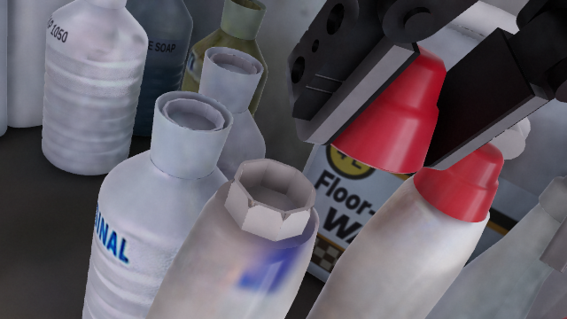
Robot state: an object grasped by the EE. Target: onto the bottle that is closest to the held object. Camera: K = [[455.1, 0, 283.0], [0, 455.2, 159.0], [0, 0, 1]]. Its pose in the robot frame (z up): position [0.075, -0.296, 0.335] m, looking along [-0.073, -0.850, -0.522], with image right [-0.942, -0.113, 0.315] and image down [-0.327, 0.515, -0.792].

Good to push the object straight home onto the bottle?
No. Tilt the object's back end 5° nearer to the camera, pivoting on its lower end. Shift the object 19 mm to the left and 2 mm further from the camera. Then slide it straight on.
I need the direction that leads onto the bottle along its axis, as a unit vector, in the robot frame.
[0.00, 0.00, -1.00]
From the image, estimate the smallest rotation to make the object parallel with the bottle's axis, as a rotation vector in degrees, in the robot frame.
[-4, 2, 0]
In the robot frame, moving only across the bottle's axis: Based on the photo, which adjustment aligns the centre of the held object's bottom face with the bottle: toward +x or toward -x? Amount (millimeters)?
+x, 18 mm
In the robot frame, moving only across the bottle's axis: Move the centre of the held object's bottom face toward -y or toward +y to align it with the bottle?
-y
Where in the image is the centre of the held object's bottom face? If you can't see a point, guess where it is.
(364, 139)
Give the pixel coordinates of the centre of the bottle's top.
(276, 183)
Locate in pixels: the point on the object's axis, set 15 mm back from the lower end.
(388, 92)
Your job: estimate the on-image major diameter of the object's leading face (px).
125 px
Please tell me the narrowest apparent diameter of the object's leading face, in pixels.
44 px
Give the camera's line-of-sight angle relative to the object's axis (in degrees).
70°
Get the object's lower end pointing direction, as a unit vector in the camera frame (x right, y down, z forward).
[-0.36, 0.82, 0.45]
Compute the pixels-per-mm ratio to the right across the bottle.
3.1
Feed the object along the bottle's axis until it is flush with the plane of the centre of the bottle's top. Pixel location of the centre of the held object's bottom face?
(328, 210)
